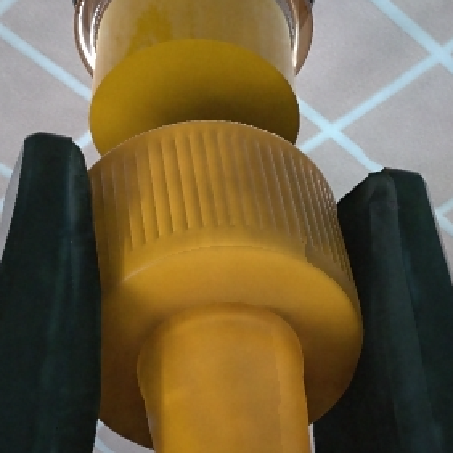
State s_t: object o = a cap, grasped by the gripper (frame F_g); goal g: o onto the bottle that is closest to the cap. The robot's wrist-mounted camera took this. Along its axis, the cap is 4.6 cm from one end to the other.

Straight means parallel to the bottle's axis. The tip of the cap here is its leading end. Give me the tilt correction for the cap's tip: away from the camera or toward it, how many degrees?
Toward the camera, 6°

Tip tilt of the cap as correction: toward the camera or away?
As correction, the tip should be tilted 6° toward the camera.

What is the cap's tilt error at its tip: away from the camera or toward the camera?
The tip is off by 6° away from the camera.

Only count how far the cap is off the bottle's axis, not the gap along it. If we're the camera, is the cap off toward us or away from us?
away from us

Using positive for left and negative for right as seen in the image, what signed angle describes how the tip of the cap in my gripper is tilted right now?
5°
